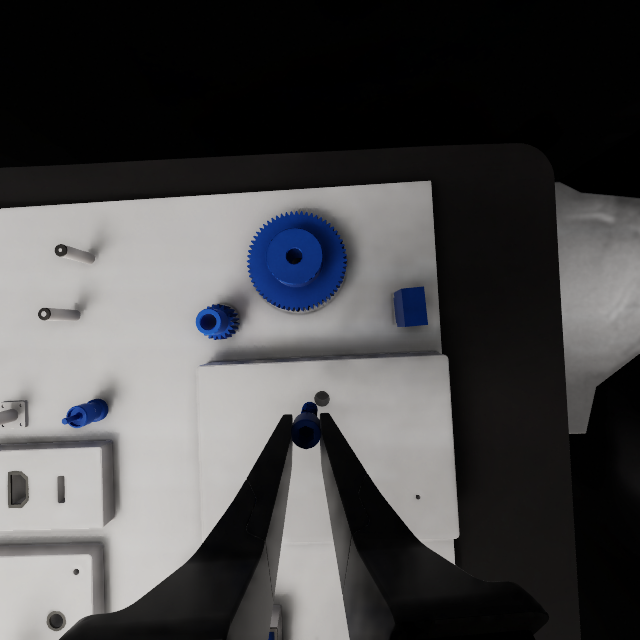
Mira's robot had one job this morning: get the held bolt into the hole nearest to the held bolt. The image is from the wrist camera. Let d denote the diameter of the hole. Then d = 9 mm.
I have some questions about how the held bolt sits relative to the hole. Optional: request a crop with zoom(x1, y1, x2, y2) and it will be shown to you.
zoom(270, 360, 370, 460)
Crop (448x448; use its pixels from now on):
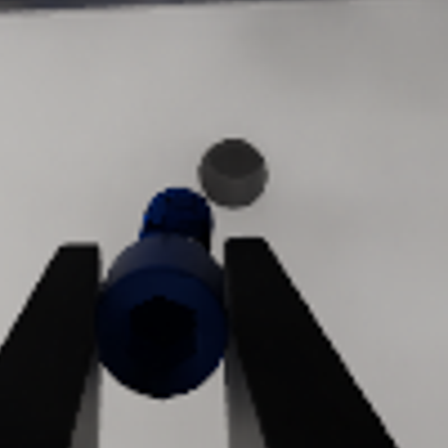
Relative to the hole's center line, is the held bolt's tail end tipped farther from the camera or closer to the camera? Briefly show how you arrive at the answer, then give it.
If it were straight, the held bolt would be seen about 18° from end-on
It's seen about 21° from end-on
Its tail end leans 21 - 18 = 3° farther from the camera, so its leading end points closer to the camera
Answer: Farther
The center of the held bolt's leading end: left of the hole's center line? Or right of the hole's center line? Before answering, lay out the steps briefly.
Leading end at (178, 219), hole at (233, 173)
Gap along the axis ≈ 16.6 mm
Pushed straight in, it lands at (187, 179)
Its miss has a component of 44.5 px left
Scale that way ≈ 7.59 px/mm
Offset = 44.5 / 7.59 = 5.9 mm
Answer: Left
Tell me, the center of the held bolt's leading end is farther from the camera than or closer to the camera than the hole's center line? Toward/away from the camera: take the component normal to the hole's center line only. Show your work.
Leading end at (178, 219), hole at (233, 173)
Gap along the axis ≈ 16.6 mm
Pushed straight in, it lands at (187, 179)
Its miss has a component of 13.1 px farther from the camera
Scale that way ≈ 7.64 px/mm
Offset = 13.1 / 7.64 = 1.7 mm
Answer: Farther
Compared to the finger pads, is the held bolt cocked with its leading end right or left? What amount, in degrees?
Right, 5 degrees
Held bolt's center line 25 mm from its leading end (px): (162, 318)
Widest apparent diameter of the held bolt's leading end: 70 px
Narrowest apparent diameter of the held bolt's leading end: 68 px
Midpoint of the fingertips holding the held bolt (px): (150, 277)
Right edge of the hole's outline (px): (267, 179)
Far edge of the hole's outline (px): (228, 207)
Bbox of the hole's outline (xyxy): [199, 139, 267, 207]
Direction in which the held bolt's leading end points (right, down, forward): [0.02, -0.03, 1.00]
